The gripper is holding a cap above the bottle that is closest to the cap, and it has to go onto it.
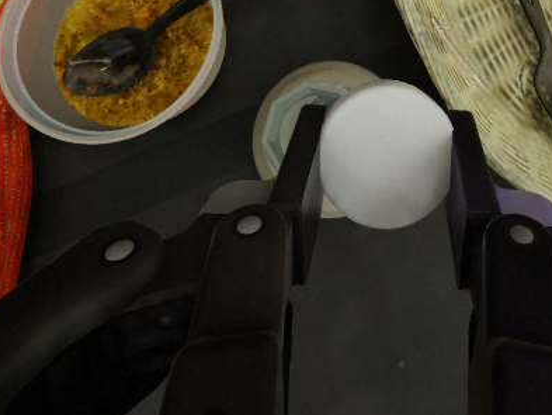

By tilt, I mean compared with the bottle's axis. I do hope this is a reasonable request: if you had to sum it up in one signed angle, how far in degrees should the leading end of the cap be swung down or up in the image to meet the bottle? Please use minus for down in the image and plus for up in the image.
-13°
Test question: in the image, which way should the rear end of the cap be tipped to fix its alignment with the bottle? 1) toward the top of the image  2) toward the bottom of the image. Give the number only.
1
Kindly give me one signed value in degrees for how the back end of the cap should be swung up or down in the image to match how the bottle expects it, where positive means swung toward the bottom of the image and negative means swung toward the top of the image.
-13°
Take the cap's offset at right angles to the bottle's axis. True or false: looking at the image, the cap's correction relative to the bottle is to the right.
False
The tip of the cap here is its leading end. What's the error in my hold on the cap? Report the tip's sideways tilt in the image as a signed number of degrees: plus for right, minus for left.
-4°
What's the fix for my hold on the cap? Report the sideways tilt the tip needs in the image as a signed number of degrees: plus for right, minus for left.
4°
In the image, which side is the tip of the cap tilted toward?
Left
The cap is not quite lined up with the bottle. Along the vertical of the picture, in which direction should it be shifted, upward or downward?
Upward
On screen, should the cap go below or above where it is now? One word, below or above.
above
